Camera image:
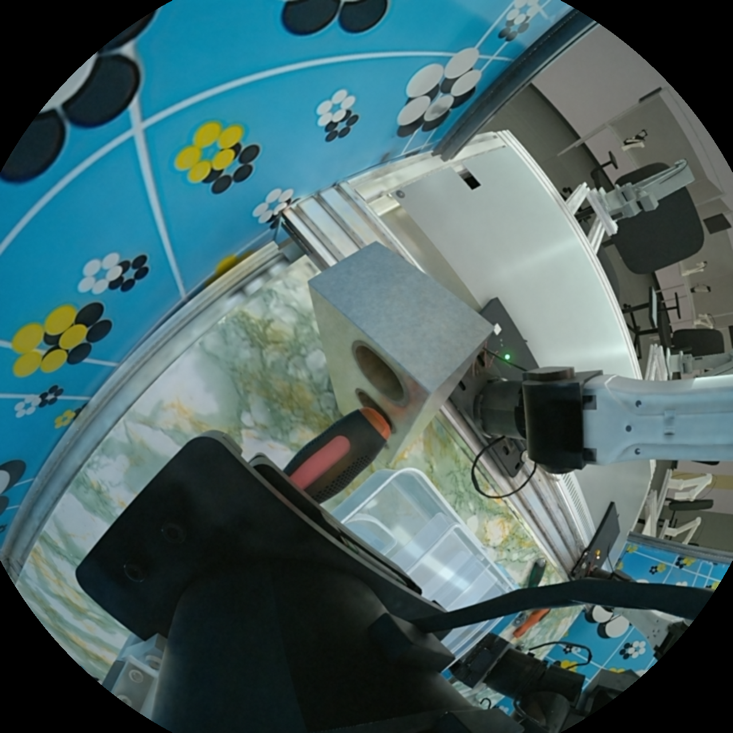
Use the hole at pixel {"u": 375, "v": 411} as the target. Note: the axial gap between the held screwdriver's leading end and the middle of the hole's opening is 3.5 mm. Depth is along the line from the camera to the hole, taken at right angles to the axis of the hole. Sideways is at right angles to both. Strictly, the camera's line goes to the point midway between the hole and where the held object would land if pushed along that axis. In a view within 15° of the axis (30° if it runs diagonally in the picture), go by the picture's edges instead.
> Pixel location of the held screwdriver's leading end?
(382, 416)

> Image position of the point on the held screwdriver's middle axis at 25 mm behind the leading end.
(345, 448)

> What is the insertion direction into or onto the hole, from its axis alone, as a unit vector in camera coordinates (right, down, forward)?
[0.73, -0.60, 0.31]

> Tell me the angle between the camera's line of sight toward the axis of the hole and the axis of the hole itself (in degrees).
76

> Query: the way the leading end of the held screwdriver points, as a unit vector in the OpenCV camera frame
[0.75, -0.66, 0.11]

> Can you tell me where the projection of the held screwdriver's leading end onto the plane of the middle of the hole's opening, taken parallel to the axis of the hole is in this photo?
(387, 412)

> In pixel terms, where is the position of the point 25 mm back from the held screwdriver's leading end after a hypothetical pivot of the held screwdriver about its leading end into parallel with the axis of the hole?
(345, 449)

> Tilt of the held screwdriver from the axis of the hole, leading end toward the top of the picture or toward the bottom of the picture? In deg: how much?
0 deg

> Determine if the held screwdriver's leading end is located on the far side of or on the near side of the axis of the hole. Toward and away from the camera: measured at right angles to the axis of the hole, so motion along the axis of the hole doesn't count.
Near side

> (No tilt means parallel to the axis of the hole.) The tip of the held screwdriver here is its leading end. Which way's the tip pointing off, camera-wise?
Toward the camera.

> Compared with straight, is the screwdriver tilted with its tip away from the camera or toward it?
It's tilted with its tip toward the camera.

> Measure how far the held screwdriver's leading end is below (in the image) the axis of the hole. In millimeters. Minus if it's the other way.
4.8

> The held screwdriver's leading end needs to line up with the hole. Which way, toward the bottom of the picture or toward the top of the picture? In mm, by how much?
4.8 mm up
